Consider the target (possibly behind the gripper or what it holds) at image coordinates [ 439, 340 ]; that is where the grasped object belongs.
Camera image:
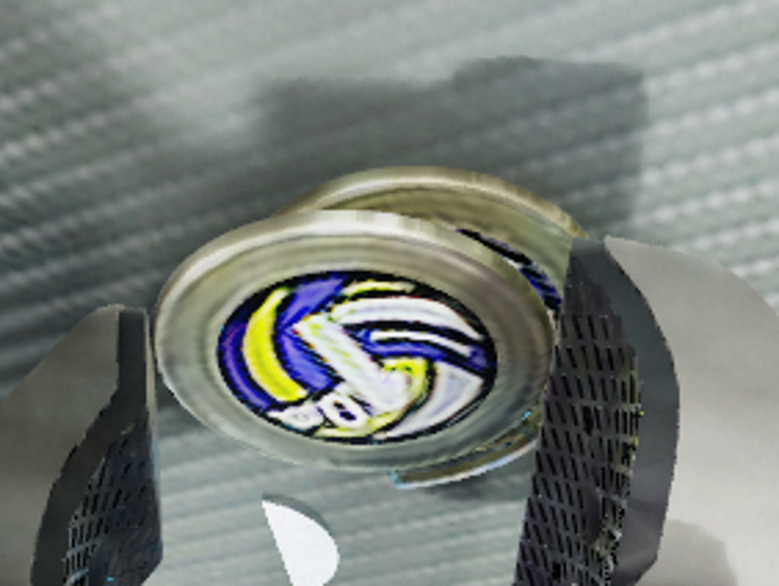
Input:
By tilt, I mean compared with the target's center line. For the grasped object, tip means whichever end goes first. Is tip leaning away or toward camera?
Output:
toward

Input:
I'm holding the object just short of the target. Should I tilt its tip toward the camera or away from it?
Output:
Away from the camera.

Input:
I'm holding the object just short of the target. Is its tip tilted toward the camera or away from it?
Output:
Toward the camera.

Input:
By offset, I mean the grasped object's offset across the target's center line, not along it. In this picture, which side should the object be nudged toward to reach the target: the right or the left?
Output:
It should be nudged toward the right.

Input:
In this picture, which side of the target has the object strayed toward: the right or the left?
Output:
It has strayed toward the left.

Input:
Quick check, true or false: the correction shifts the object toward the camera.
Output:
False

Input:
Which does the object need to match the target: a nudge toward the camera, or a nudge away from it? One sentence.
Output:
It needs a nudge away from the camera.

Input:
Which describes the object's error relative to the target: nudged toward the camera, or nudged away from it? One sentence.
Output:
It's nudged toward the camera.
